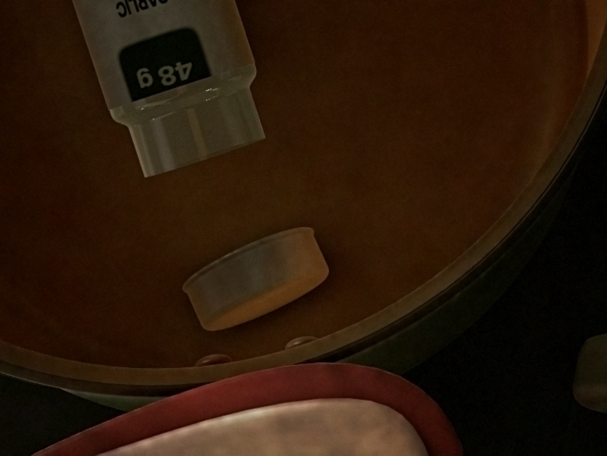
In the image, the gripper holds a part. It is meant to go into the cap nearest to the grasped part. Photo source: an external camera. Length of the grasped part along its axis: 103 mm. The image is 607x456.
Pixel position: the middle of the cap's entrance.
(248, 259)
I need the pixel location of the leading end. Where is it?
(205, 157)
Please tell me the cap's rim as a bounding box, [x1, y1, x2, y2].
[184, 227, 311, 289]
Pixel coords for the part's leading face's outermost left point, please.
(144, 177)
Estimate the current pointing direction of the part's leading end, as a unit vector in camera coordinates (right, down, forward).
[0.31, 0.95, 0.08]
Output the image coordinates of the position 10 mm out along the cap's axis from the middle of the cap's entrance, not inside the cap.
(233, 227)
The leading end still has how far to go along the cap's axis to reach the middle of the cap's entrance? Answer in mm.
31 mm
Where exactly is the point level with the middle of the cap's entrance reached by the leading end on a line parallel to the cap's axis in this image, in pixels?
(249, 254)
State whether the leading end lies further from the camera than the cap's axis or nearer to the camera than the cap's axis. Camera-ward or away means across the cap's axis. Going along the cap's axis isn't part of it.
Nearer
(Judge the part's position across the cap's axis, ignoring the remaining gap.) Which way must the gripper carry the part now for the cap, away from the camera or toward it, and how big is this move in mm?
Away from the camera, 6 mm.
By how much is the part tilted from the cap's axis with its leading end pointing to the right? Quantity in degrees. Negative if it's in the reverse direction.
-6
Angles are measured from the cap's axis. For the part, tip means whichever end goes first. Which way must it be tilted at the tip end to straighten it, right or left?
right
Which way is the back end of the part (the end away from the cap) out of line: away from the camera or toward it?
Toward it
